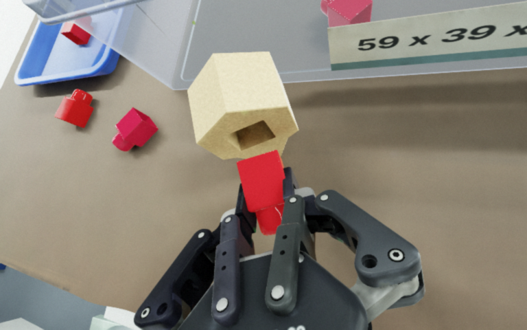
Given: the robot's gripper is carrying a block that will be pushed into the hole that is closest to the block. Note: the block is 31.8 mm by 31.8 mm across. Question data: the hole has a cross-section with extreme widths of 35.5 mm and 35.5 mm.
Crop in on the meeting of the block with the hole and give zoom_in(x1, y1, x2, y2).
zoom_in(160, 90, 350, 280)
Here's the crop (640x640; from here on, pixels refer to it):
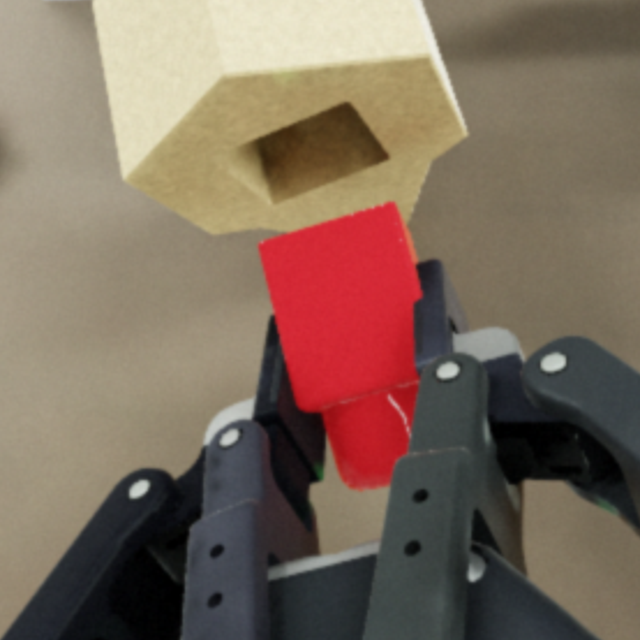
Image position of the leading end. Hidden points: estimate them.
(338, 237)
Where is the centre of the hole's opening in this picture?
(306, 158)
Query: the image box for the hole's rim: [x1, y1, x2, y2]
[209, 100, 391, 205]
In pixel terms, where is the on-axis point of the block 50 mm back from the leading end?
(394, 449)
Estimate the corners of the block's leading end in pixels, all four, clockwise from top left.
(255, 242), (394, 199), (409, 232), (291, 268)
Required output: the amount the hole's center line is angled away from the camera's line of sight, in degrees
63°
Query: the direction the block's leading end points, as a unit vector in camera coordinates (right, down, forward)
[-0.25, -0.94, 0.24]
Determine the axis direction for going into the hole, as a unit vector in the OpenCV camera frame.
[-0.25, -0.90, 0.35]
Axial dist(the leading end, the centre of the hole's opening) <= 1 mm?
no
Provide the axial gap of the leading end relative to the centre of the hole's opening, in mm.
23.5 mm
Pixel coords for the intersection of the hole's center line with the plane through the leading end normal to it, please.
(328, 243)
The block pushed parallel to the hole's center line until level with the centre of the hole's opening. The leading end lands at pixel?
(314, 151)
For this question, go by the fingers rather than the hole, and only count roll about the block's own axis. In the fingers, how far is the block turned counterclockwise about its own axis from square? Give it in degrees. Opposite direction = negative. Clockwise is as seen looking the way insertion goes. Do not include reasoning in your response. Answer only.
-7
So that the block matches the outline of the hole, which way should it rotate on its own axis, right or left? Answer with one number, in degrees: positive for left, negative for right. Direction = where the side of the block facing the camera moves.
+7
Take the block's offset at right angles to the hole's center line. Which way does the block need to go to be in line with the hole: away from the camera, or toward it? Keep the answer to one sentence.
It needs to go away from the camera.
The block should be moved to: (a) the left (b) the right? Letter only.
a
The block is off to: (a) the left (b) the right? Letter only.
b
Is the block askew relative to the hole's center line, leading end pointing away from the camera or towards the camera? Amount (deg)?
towards, 7°
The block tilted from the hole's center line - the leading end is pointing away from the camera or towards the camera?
towards
